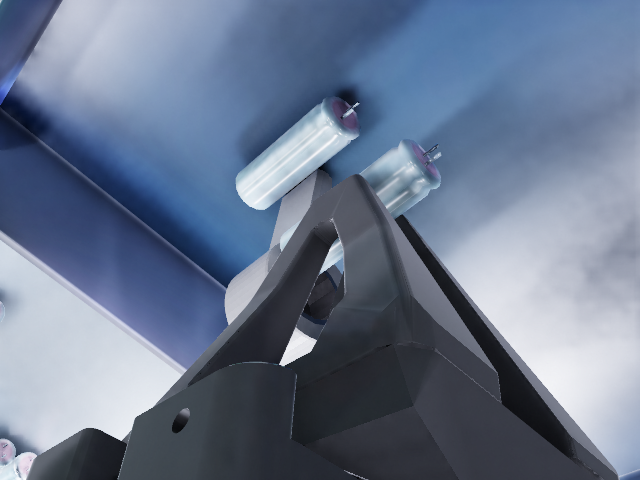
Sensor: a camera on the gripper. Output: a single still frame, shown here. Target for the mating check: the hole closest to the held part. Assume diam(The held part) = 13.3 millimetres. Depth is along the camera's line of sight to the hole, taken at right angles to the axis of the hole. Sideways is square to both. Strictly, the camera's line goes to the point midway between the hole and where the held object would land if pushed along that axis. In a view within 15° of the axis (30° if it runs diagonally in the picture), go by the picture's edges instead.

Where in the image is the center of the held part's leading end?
x=297, y=257
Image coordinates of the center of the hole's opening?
x=312, y=289
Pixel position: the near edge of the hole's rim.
x=295, y=302
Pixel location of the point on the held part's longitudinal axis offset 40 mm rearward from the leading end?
x=423, y=161
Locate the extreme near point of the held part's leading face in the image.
x=286, y=263
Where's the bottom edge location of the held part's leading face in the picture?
x=313, y=279
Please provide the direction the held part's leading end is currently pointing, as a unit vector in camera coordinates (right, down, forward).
[-0.73, 0.56, 0.39]
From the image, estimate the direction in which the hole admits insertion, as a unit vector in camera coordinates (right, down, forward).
[-0.66, 0.48, 0.58]
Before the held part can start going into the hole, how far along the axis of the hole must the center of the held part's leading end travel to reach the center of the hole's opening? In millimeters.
1.7 mm
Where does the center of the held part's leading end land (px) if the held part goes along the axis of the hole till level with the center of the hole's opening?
x=292, y=260
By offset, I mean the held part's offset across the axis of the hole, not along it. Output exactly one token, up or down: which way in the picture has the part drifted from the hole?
up
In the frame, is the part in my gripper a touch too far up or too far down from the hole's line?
up
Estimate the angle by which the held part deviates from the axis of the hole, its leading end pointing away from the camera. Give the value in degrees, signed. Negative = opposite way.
-12
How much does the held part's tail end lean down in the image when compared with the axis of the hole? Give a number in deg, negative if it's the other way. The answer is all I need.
-1
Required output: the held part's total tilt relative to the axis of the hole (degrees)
13°
